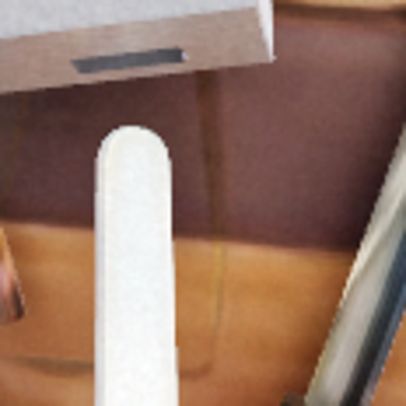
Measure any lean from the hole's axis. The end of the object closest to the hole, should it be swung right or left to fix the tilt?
It should be swung left.
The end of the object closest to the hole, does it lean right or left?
It leans right.
